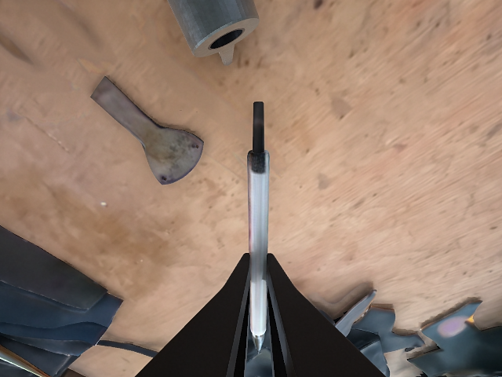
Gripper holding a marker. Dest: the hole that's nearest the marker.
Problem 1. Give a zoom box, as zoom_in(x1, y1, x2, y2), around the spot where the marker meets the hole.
zoom_in(160, 0, 370, 210)
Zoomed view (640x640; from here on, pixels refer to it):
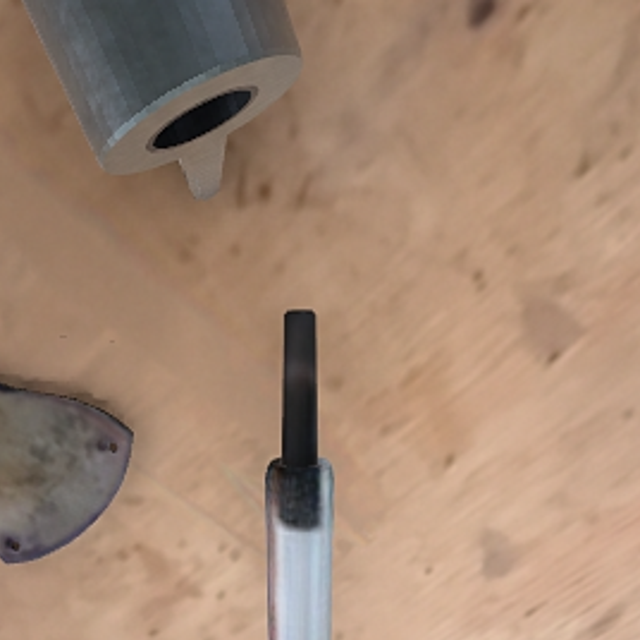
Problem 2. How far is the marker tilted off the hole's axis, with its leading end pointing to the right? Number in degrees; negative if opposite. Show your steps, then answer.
Leading end at [300, 309]
30 mm back along its center line: [299, 544]
If it were straight, that would be at [383, 524]
The difference has a component of 84.5 px to the left
At about 7.24 px/mm, that's 84.5 / 7.24 = 11.7 mm
Its back end leans asin(11.7 / 30) = 23° that way, so its leading end points to the right
Answer: 23
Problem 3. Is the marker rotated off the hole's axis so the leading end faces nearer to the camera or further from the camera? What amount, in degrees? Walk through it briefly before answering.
If it were straight, the marker would be seen about 93° from end-on
It's seen about 90° from end-on
Its back end leans 93 - 90 = 3° nearer to the camera, so its leading end points further from the camera
Answer: Further, 3°
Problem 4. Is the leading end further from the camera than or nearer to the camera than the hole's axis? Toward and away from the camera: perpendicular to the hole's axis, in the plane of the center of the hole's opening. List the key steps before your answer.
Leading end at [300, 309], hole at [202, 120]
Gap along the axis ≈ 22.3 mm
Pushed straight in, it lands at [219, 103]
Its miss has a component of 7.1 px nearer to the camera
Scale that way ≈ 2.39 px/mm
Offset = 7.1 / 2.39 = 3.0 mm
Answer: Nearer
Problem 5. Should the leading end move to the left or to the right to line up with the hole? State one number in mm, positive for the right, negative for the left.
-2.5
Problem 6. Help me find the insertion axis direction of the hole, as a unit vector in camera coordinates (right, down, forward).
[-0.40, -0.83, -0.38]
